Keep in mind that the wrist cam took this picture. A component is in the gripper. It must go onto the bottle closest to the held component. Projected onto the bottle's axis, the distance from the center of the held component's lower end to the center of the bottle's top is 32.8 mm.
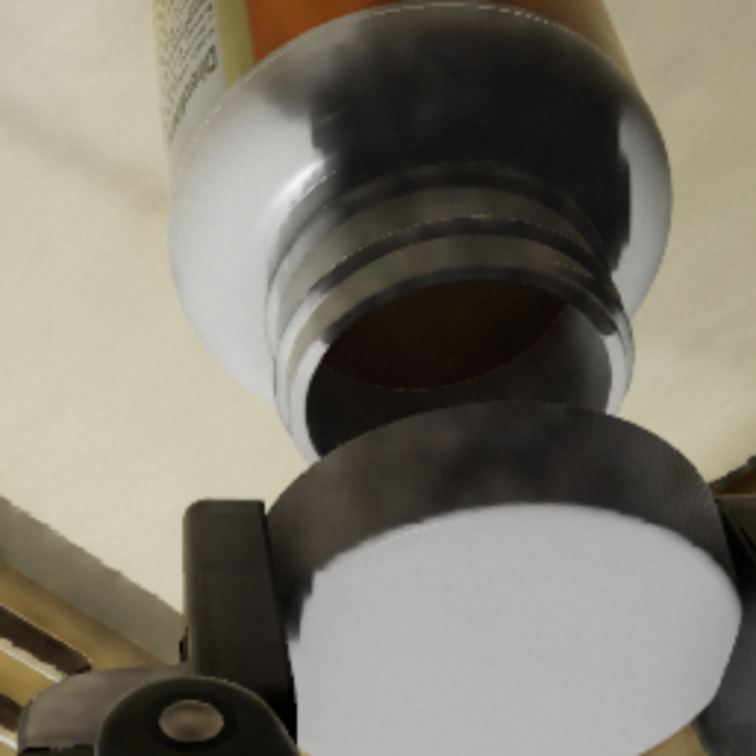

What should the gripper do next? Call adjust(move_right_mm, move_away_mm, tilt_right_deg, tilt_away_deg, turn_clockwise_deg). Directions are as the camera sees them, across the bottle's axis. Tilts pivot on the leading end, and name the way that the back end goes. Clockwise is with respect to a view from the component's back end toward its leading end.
adjust(1.3, 11.7, 3, -3, 0)
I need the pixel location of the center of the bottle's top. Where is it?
(458, 400)
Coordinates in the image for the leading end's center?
(481, 562)
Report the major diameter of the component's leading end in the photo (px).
474 px
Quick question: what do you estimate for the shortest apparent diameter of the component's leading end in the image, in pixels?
294 px
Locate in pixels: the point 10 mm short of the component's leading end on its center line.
(496, 655)
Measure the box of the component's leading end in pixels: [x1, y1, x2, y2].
[247, 399, 719, 699]
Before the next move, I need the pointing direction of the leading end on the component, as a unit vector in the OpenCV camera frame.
[-0.02, -0.74, 0.67]
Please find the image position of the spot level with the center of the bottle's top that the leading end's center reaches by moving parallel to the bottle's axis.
(426, 320)
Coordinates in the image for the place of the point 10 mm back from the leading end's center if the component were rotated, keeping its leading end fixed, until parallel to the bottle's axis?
(501, 650)
